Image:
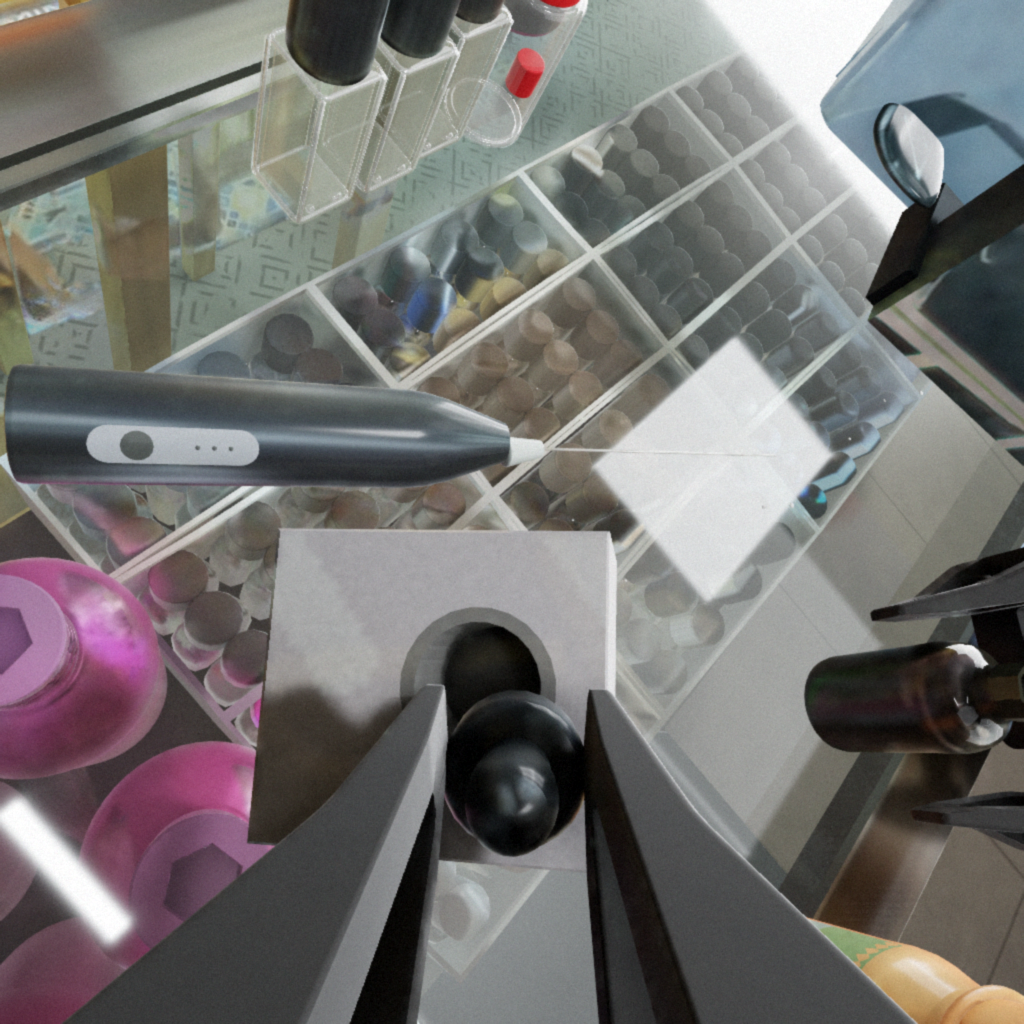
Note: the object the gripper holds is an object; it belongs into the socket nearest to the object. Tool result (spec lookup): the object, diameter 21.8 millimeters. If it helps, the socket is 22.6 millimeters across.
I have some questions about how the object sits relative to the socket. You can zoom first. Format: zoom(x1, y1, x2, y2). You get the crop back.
zoom(290, 560, 740, 1010)
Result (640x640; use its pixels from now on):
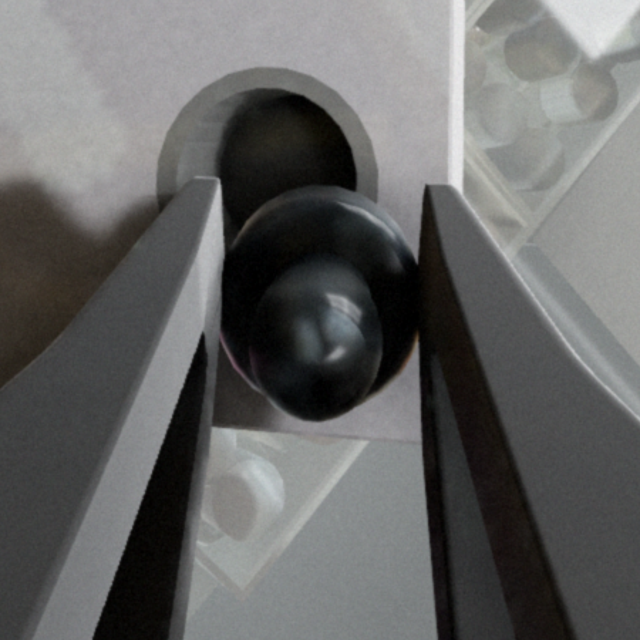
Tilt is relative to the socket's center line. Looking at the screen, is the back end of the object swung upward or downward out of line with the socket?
downward
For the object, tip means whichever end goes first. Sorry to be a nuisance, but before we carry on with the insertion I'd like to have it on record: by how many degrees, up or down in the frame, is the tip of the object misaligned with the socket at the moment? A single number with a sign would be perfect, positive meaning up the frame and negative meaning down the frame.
+4°
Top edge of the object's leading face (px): (320, 183)
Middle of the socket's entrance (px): (265, 181)
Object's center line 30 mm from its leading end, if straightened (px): (265, 326)
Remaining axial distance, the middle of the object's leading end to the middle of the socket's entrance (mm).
Unclear from nearly end-on: roughly 0 to 12 mm. A look from the side would settle it.
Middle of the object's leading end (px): (321, 281)
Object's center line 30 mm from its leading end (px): (315, 350)
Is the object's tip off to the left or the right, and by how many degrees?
The left, 8°
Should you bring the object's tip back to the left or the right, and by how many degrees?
The right, 8°
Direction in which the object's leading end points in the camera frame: [0.02, 0.13, 0.99]
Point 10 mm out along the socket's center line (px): (246, 184)
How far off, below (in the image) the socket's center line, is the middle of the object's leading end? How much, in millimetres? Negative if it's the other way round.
11.0
